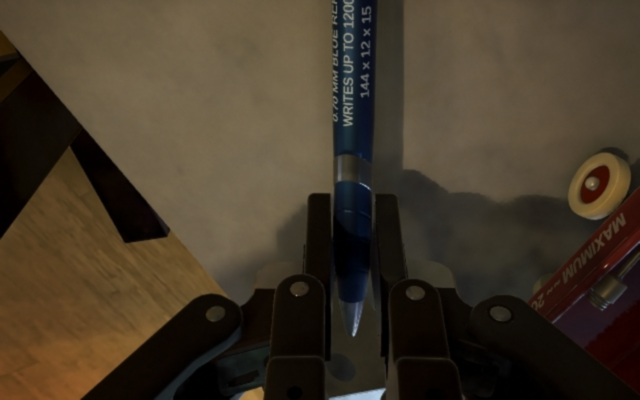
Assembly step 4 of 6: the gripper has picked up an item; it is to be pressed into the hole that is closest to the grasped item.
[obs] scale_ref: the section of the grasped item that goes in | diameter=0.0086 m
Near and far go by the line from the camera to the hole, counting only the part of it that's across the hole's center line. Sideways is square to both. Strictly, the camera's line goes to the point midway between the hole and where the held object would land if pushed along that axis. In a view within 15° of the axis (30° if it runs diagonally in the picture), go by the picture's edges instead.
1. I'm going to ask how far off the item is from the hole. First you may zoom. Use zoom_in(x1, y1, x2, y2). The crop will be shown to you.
zoom_in(260, 220, 440, 400)
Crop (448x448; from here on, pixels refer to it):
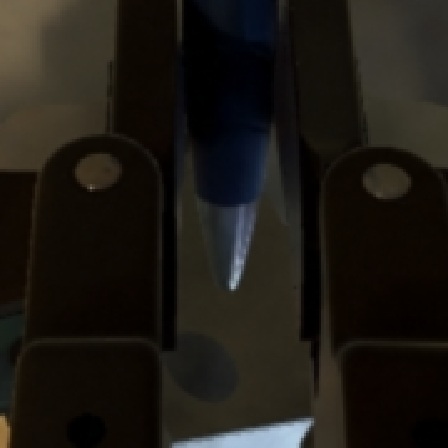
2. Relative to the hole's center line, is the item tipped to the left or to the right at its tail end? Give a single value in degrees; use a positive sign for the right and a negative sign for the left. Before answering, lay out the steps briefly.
Leading end at (226, 285)
30 mm back along its center line: (229, 81)
If it were straight, that would be at (341, 124)
The difference has a component of 116.2 px to the left
At about 8.72 px/mm, that's 116.2 / 8.72 = 13.3 mm
Its tail end leans asin(13.3 / 30) = 26° that way, so its leading end points to the right
Answer: -26
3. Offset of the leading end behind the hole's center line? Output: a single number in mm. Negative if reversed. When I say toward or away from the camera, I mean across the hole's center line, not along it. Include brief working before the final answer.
Leading end at (226, 285), hole at (201, 366)
Gap along the axis ≈ 7.8 mm
Pushed straight in, it lands at (200, 322)
Its miss has a component of 33.8 px away from the viewer
Scale that way ≈ 5.59 px/mm
Offset = 33.8 / 5.59 = 6.0 mm
Answer: 6.0
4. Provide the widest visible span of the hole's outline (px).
84 px
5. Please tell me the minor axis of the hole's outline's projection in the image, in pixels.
59 px
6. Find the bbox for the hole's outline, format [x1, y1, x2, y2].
[164, 331, 238, 402]
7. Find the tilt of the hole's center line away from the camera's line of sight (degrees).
45°
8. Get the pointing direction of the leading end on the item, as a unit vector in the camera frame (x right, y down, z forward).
[0.01, 0.89, 0.45]
